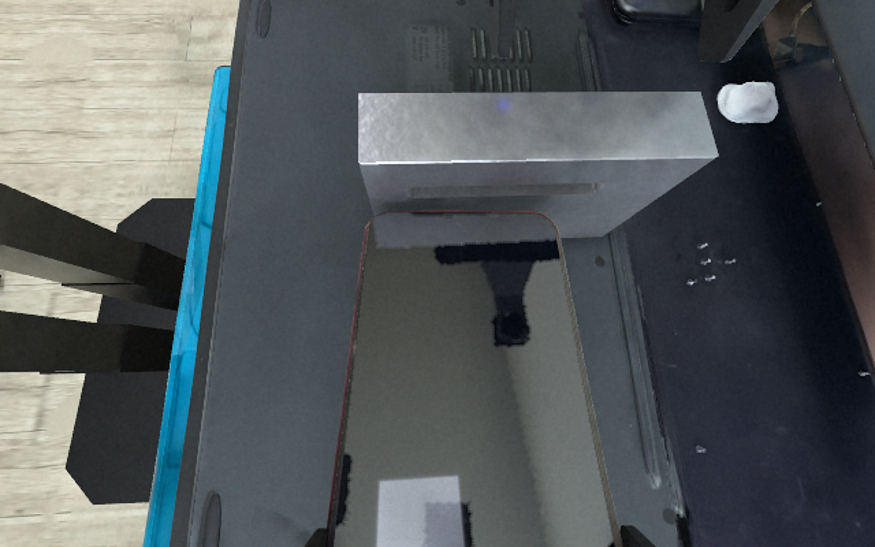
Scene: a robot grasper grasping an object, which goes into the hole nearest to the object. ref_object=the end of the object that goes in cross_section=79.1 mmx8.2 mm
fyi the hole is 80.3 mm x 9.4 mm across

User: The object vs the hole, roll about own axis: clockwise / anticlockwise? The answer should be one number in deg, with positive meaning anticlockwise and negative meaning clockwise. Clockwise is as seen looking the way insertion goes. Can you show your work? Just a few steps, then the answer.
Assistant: Across its leading end, its midline runs from (381, 213) to (539, 213)
Matched to the hole, that would run from (380, 212) to (538, 214)
So it's rolled about 1° anticlockwise
Answer: 1
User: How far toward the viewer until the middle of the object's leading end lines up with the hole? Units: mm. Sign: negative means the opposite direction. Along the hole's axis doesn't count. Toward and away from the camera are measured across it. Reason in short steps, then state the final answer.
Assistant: Leading end at (460, 213), hole at (506, 190)
Gap along the axis ≈ 5.8 mm
Pushed straight in, it lands at (459, 200)
Its miss has a component of 4.1 px away from the viewer
Scale that way ≈ 1.08 px/mm
Offset = 4.1 / 1.08 = 3.8 mm
Answer: 3.8
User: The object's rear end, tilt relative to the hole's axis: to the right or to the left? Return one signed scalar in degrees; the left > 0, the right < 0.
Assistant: -1
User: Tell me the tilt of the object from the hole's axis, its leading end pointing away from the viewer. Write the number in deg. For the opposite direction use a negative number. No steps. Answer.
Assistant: 14
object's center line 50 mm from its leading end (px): (468, 326)
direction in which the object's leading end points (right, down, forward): [-0.02, -0.88, 0.47]
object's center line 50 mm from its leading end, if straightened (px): (470, 333)
